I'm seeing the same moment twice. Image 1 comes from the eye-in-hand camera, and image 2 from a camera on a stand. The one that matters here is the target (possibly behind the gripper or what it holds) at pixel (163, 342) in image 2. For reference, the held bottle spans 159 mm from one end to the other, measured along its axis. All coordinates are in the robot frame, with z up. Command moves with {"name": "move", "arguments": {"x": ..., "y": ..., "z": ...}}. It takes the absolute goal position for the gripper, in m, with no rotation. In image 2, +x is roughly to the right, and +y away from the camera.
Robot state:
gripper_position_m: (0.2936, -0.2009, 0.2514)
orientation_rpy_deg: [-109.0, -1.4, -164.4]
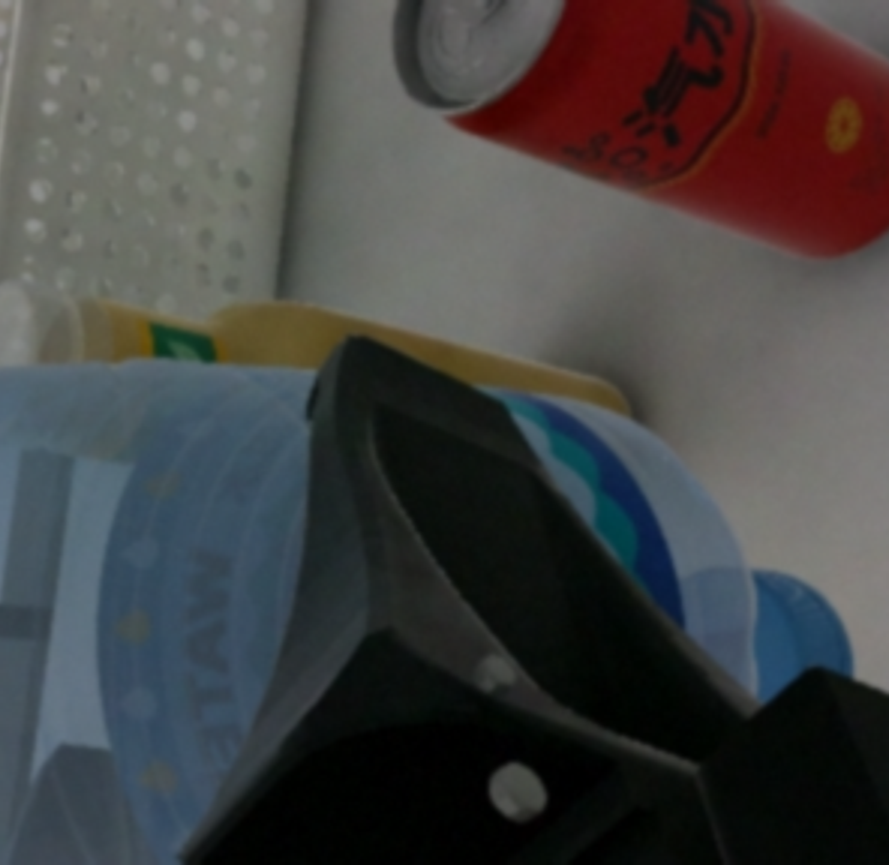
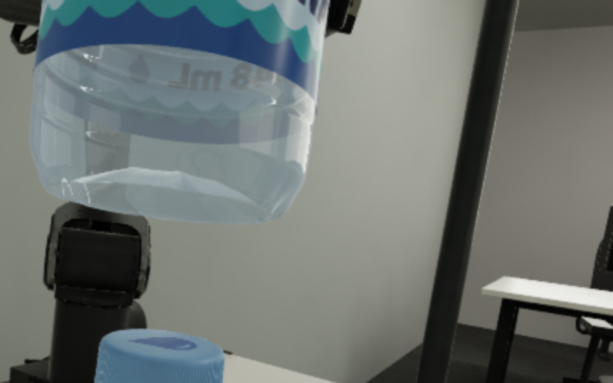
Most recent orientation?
[-109.0, -1.4, -164.4]
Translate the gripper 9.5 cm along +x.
{"name": "move", "arguments": {"x": 0.3886, "y": -0.2009, "z": 0.2514}}
